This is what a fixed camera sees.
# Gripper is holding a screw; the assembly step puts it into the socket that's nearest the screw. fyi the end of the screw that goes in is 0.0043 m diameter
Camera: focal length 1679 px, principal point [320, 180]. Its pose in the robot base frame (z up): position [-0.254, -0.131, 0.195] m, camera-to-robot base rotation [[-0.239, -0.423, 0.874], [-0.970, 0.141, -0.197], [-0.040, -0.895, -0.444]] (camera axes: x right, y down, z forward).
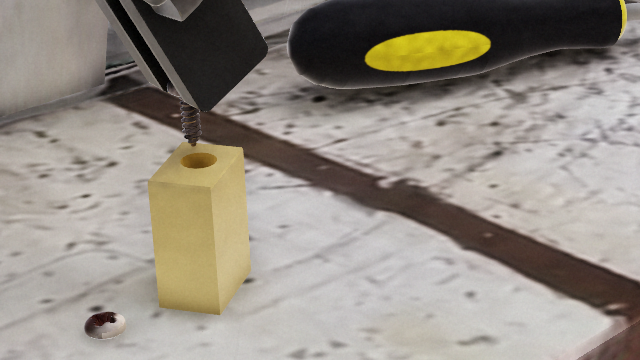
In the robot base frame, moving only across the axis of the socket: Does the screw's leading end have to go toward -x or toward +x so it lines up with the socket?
-x
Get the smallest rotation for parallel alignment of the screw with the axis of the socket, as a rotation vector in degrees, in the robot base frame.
[0, 0, 0]
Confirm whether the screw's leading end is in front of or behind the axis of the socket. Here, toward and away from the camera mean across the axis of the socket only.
behind
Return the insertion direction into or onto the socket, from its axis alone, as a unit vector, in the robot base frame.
[0.00, 0.00, -1.00]
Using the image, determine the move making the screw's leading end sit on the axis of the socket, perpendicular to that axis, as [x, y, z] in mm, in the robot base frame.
[-6.1, 0.0, 0.0]
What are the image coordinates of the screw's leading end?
[193, 145]
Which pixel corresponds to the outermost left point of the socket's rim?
[180, 162]
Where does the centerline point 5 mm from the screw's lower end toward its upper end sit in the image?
[191, 125]
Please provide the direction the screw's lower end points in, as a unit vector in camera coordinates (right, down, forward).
[0.04, 0.89, 0.45]
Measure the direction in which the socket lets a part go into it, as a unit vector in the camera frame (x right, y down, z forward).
[0.04, 0.90, 0.44]
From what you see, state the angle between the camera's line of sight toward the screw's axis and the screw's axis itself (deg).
65°
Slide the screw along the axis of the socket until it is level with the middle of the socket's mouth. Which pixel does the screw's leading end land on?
[194, 149]
